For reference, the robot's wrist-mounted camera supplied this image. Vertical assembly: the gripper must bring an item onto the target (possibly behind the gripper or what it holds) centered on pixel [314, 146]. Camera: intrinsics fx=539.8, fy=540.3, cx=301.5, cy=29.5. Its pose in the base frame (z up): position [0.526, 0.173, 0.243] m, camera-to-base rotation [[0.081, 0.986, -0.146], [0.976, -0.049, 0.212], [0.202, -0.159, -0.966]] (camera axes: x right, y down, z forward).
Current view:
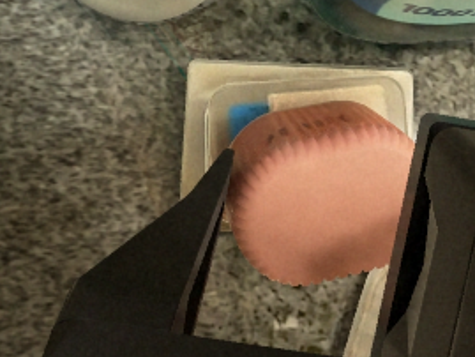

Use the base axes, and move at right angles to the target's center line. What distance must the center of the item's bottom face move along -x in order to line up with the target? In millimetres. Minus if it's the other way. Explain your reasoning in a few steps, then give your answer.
Move right ≈ 2.0 mm, along [0.08, 1.00, 0.00]
Move toward the bottom of the picture ≈ -8.6 mm, along [1.00, -0.08, 0.00]
x: 2.0 × 0.08 + -8.6 × 1.0 = -8.4 mm
Final answer: 8.4
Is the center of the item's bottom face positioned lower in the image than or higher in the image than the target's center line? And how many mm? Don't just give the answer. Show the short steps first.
Leading end at [311, 170], target at [314, 146]
Gap along the axis ≈ 4.0 mm
Pushed straight on, it lands at [309, 169]
Its miss has a component of 23.3 px toward the bottom of the picture
Scale that way ≈ 2.72 px/mm
Offset = 23.3 / 2.72 = 8.6 mm
Final answer: lower, 8.6 mm
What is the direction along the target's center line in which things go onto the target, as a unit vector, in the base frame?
[0.00, 0.00, -1.00]
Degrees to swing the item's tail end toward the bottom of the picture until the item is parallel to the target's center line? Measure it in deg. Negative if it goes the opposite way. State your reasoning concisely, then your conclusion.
Leading end at [311, 170]
30 mm back along its center line: [334, 195]
If it were straight, that would be at [332, 179]
The difference has a component of 15.7 px toward the bottom of the picture
At about 3.3 px/mm, that's 15.7 / 3.3 = 4.8 mm
Its tail end leans asin(4.8 / 30) = 9° that way, so its leading end points toward the top of the picture
Final answer: -9
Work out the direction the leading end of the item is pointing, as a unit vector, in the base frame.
[-0.16, -0.01, -0.99]
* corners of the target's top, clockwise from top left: [209, 82], [405, 75], [415, 207], [212, 225]
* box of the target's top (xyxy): [209, 75, 415, 225]
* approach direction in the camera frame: [-0.20, 0.16, 0.97]
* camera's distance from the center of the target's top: 20.9 cm
